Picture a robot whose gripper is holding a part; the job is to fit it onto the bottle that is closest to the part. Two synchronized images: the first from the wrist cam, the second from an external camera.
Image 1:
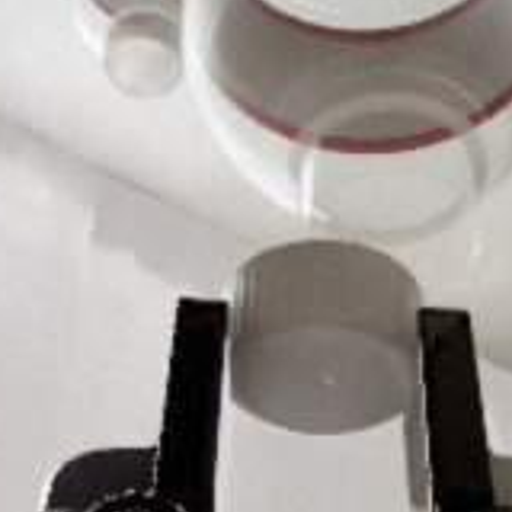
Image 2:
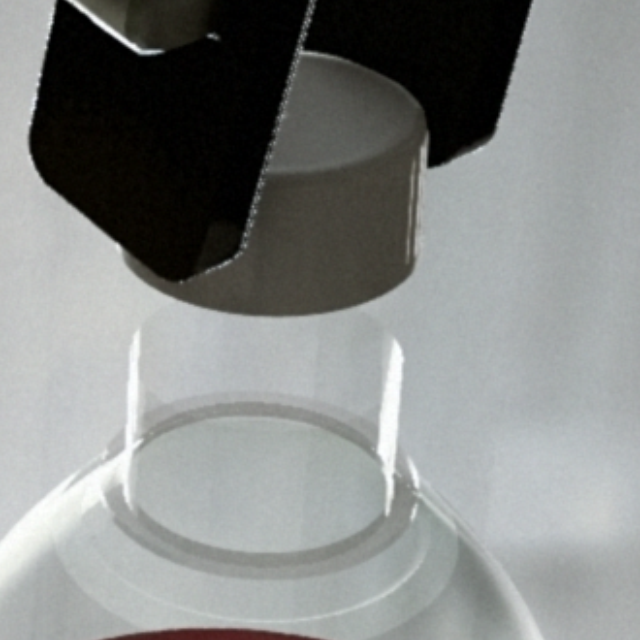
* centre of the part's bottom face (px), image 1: (322, 308)
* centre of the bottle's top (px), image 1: (388, 177)
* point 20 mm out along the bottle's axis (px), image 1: (396, 279)
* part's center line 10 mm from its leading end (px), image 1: (322, 366)
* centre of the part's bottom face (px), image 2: (268, 239)
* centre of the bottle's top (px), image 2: (258, 474)
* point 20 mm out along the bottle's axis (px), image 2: (272, 286)
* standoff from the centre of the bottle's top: 16.8 mm
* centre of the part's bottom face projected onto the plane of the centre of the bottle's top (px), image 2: (257, 393)
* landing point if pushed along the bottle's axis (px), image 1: (321, 223)

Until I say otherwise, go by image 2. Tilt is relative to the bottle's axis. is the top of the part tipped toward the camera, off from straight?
no

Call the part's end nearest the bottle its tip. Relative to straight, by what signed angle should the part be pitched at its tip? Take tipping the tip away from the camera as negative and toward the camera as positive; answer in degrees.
-2°

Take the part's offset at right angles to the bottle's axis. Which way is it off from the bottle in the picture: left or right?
Left

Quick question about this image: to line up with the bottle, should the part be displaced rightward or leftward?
It should be displaced rightward.

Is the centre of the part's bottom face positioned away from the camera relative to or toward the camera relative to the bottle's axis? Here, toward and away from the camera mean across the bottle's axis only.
away

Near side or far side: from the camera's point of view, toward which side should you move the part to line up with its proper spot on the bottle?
Near side

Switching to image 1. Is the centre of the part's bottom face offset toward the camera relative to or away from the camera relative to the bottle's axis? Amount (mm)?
away, 8.4 mm

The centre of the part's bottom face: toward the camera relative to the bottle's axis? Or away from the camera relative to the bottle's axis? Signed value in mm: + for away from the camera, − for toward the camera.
8.4

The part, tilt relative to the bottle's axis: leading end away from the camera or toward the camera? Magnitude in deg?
toward, 2°

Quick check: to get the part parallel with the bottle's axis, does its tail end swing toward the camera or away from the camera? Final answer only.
toward

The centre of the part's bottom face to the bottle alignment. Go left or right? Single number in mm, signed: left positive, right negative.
-10.0

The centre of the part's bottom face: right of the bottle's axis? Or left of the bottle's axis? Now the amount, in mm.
left, 10.0 mm
